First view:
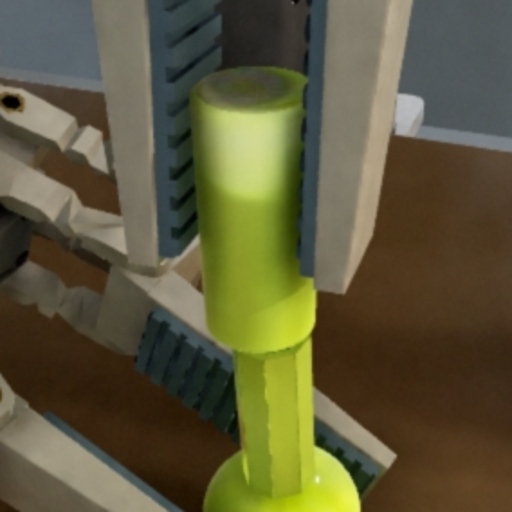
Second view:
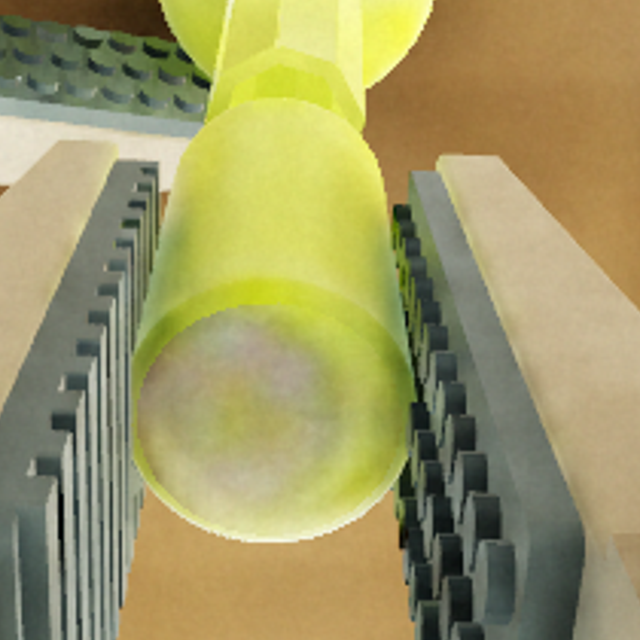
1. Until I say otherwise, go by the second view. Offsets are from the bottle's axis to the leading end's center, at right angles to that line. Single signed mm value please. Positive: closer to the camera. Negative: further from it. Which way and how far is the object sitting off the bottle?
-4.1

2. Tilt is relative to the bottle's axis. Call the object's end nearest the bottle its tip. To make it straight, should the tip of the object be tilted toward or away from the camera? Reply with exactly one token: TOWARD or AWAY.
TOWARD

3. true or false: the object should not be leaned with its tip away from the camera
true

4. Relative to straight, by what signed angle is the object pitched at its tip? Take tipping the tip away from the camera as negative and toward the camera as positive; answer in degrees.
-4°
